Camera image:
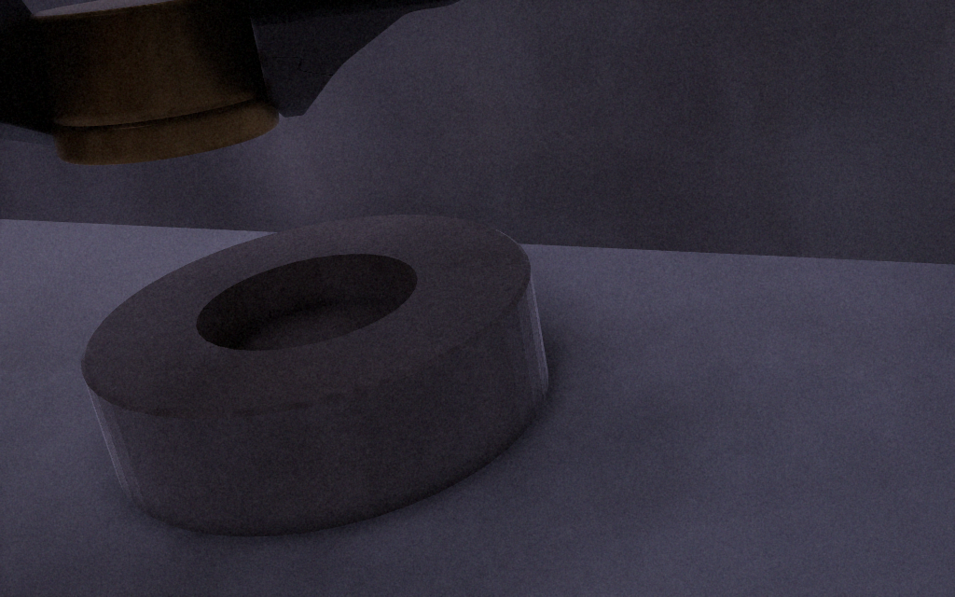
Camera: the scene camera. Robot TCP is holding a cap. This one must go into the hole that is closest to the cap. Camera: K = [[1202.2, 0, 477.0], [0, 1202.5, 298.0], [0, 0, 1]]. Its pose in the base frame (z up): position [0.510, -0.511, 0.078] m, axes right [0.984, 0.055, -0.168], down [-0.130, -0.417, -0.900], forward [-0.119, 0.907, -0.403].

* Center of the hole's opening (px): (307, 298)
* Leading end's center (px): (171, 140)
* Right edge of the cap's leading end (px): (280, 122)
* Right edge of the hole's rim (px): (415, 270)
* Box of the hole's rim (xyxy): [196, 253, 416, 350]
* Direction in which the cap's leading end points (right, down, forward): [0.12, 0.94, 0.32]
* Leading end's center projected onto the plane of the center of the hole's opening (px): (216, 298)

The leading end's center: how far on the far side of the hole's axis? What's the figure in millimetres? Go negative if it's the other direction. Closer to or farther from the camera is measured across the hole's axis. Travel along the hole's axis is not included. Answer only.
11.3

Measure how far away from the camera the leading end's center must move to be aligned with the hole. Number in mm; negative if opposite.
-11.3

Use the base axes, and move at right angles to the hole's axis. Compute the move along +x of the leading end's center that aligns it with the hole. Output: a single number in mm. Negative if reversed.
18.4

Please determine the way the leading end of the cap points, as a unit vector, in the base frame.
[-0.04, -0.09, -0.99]

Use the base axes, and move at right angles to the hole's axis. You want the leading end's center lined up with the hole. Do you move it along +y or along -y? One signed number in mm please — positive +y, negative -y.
-5.8

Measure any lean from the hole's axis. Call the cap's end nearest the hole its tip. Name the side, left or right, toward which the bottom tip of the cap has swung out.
left

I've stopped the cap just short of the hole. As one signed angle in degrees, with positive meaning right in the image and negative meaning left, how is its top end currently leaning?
4°

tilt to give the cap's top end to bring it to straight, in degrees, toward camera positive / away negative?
+4°

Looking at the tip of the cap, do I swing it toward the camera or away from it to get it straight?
Away

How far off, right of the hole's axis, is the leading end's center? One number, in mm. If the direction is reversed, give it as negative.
-15.6

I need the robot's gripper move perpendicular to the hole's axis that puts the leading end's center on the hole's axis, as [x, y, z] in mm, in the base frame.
[18.4, -5.8, 0.0]
